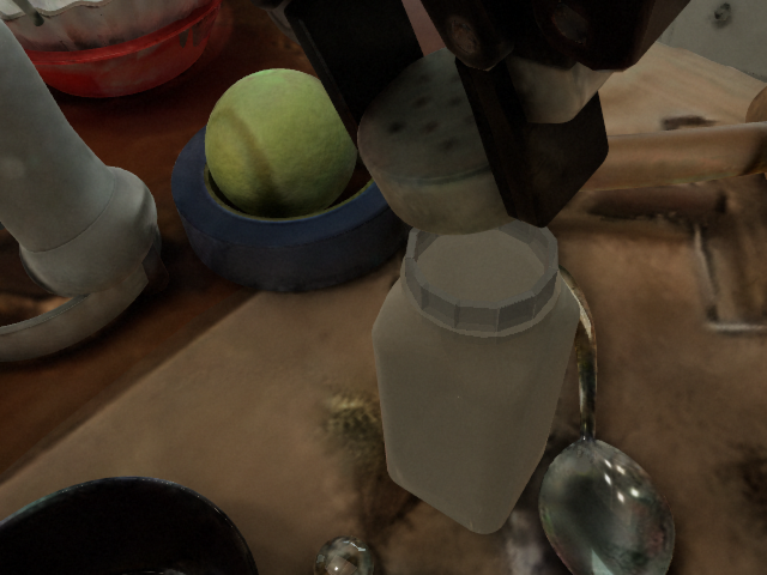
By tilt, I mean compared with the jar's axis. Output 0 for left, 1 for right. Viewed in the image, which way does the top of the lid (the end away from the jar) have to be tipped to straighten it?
1

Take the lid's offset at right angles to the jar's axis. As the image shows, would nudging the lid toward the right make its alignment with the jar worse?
No

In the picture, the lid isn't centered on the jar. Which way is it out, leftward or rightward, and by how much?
Leftward, 2.1 mm

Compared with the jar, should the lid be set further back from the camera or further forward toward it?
Further forward

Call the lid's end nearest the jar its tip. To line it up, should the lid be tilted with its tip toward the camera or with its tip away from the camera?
Tilt it 5° with its tip toward the camera.

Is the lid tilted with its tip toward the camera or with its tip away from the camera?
It's tilted 5° with its tip away from the camera.

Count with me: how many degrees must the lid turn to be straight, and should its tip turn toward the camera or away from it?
5 degrees, toward the camera.
